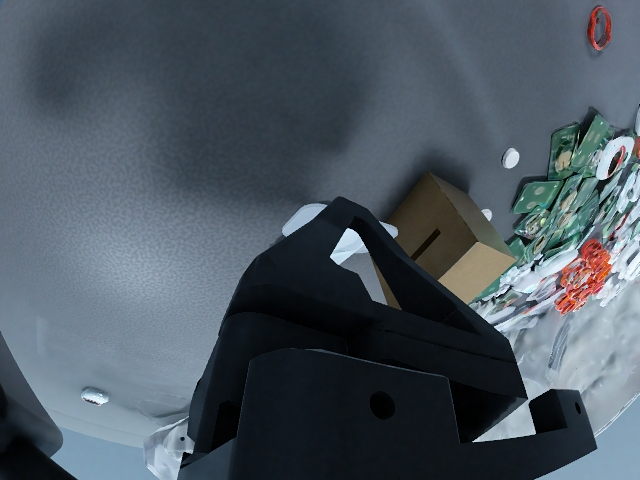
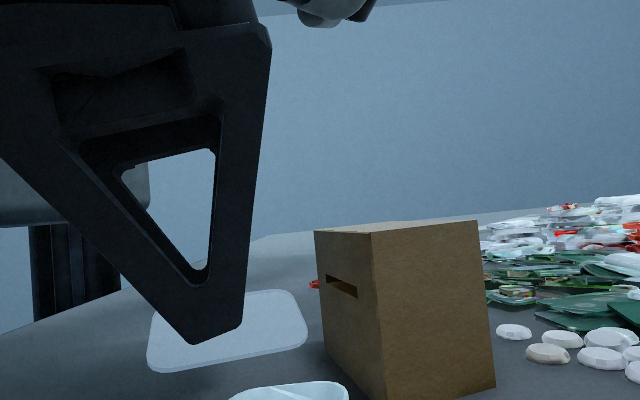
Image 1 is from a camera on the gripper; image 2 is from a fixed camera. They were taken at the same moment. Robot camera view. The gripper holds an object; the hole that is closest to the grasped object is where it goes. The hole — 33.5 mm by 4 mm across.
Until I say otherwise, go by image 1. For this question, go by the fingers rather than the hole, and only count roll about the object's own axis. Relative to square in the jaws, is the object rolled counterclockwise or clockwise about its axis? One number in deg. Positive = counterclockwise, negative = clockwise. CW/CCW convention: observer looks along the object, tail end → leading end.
-22

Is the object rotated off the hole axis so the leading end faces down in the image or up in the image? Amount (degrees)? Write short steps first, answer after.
Leading end at (382, 243)
30 mm back along its center line: (327, 228)
If it were straight, that would be at (328, 226)
The difference has a component of 2.1 px down in the image
At about 2.34 px/mm, that's 2.1 / 2.34 = 0.9 mm
Its tail end leans asin(0.9 / 30) = 2° that way, so its leading end points up in the image
Final answer: 2° up

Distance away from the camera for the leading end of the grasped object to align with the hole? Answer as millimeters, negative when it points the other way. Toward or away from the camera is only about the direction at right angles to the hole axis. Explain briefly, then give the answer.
Image 1: leading end at (382, 243), hole at (417, 253)
Image 2: leading end at (300, 312), hole at (339, 284)
Let g be the gap along the axis, d the offset away from image 1's camera, and s the offset downward in image 1
s ≈ 0.1 mm
In image 1 it looks 17.6 mm out along the axis: 0.72 g + 0.69 d = 17.6
In image 2 it looks 15.0 mm out along the axis: 0.95 g - 0.13 d - 0.29 s = 15.0
Solving: g = 16.9 mm, d = 7.9 mm
Final answer: -7.9

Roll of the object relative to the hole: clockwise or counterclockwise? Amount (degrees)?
23° clockwise
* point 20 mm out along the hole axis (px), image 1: (386, 244)
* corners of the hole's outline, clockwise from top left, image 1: (437, 227), (440, 233), (398, 278), (395, 272)
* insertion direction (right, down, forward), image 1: [0.87, 0.24, 0.43]
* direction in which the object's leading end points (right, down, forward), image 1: [0.88, 0.21, 0.43]
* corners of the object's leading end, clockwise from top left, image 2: (291, 290), (310, 335), (310, 338), (291, 294)
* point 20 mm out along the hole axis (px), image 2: (286, 293)
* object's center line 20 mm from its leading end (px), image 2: (240, 322)
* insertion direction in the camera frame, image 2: [0.95, -0.08, 0.30]
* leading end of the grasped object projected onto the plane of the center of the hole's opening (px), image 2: (345, 304)
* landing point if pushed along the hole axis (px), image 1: (407, 251)

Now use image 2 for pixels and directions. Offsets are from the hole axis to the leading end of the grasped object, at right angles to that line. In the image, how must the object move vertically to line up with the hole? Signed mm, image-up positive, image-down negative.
+7.2 mm

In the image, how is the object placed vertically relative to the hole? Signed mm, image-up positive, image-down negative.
-7.2 mm
